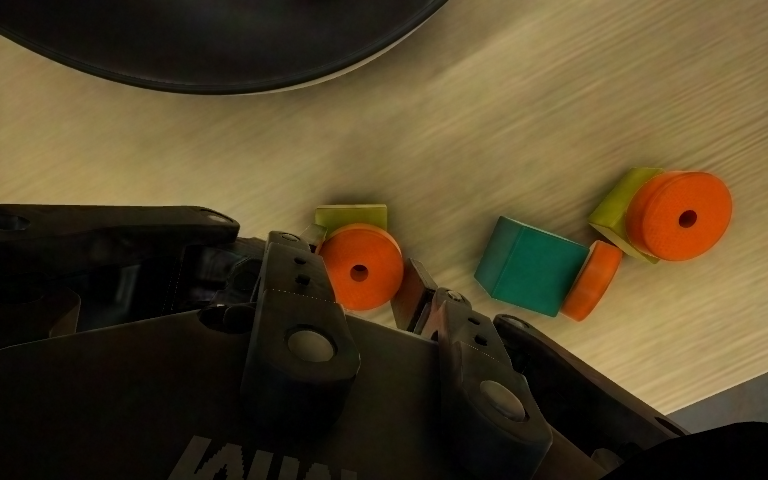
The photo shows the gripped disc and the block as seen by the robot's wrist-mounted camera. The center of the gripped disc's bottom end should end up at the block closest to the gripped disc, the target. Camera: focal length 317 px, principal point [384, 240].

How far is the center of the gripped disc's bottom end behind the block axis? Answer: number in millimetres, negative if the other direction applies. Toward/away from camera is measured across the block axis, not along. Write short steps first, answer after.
Leading end at [360, 262], block at [352, 241]
Gap along the axis ≈ 3.8 mm
Pushed straight on, it lands at [360, 260]
Its miss has a component of 16.7 px away from the viewer
Scale that way ≈ 2.15 px/mm
Offset = 16.7 / 2.15 = 7.8 mm
Answer: 7.8
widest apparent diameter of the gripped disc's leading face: 84 px
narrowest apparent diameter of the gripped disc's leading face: 77 px
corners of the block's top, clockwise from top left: [313, 208], [387, 207], [387, 273], [318, 274]
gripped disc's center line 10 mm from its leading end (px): [359, 272]
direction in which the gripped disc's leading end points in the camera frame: [-0.03, -0.33, 0.94]
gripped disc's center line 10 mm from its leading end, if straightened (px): [359, 270]
